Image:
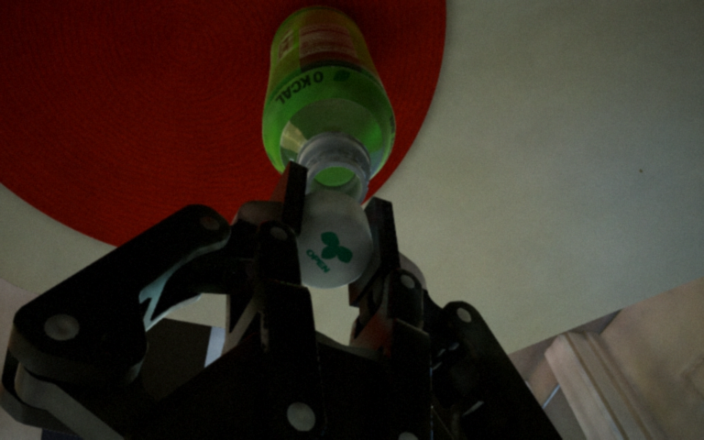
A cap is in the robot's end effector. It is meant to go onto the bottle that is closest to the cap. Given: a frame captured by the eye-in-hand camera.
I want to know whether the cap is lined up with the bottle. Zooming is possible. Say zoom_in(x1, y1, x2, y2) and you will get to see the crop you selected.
zoom_in(220, 110, 400, 290)
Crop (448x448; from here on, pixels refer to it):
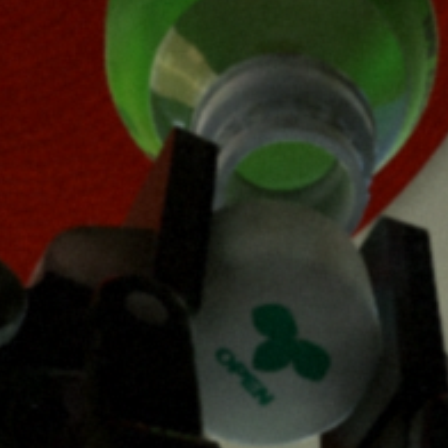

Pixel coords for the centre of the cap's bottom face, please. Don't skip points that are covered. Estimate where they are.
(262, 292)

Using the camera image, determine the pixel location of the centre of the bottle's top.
(289, 198)

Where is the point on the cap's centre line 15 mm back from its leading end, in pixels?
(269, 348)

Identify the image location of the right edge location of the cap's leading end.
(367, 280)

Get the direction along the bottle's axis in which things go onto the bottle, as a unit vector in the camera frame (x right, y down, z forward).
[-0.09, -0.53, 0.85]

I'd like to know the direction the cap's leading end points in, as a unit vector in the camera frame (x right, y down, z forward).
[-0.10, -0.48, 0.87]

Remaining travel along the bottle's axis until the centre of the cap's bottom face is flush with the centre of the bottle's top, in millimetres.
33 mm

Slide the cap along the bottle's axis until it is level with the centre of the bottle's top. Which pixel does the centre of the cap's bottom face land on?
(252, 180)

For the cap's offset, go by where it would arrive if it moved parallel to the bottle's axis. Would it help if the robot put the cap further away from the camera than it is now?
Yes

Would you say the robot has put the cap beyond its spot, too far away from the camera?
No

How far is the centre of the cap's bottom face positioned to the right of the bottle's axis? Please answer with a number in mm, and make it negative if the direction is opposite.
-6

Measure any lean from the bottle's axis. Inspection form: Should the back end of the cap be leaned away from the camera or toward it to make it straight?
The back end should be leaned 3° away from the camera.
